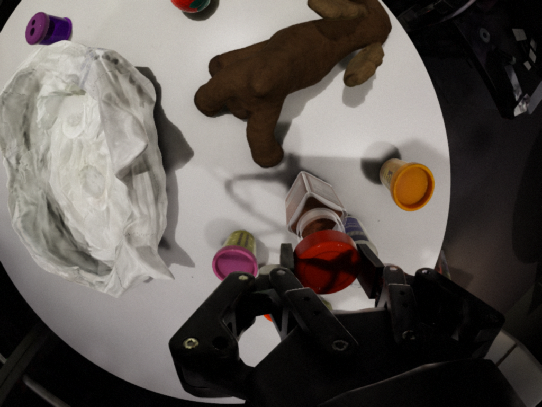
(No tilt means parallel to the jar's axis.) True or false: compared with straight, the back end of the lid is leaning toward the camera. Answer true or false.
false
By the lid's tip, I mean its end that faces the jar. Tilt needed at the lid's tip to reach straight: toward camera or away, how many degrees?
Away, 4°
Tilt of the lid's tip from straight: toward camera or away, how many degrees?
Toward, 4°
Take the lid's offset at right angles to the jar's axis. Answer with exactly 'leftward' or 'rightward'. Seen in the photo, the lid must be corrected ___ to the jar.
rightward
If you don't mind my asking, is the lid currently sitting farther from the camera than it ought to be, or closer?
closer
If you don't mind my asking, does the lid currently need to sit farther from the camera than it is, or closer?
farther
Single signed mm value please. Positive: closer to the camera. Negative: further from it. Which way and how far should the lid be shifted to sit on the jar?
-3.3
